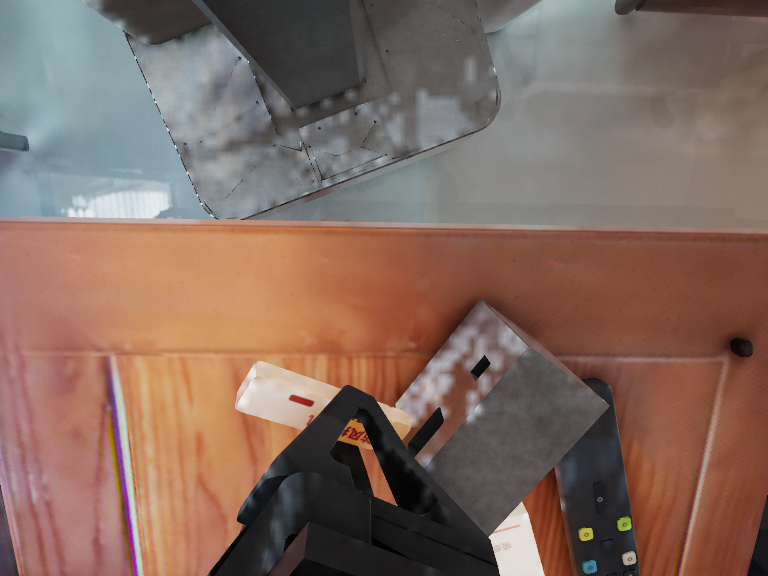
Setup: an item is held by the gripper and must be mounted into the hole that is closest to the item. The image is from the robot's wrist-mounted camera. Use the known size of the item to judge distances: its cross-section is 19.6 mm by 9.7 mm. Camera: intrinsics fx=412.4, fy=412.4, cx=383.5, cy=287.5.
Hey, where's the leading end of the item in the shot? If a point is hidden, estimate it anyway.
(399, 433)
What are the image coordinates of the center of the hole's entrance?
(424, 433)
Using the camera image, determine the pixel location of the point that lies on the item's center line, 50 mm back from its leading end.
(298, 401)
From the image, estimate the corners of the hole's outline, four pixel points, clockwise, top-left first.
(439, 405), (444, 421), (409, 463), (407, 444)
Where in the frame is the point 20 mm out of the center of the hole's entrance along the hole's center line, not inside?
(387, 408)
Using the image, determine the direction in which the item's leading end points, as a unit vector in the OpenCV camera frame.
[0.83, 0.40, 0.39]
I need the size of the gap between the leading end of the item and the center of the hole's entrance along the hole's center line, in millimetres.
5.6 mm
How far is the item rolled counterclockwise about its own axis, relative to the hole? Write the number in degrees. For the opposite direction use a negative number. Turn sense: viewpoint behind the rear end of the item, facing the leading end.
-9
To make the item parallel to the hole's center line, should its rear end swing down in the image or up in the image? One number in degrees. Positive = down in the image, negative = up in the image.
-13
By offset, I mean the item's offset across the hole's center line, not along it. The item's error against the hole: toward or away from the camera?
Away
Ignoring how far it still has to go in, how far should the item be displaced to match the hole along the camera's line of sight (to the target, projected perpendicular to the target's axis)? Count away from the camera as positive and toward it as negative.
-10.7 mm
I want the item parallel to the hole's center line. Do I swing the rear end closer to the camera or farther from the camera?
farther
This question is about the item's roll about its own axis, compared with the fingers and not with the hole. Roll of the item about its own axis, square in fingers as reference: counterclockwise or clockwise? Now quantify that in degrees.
0°
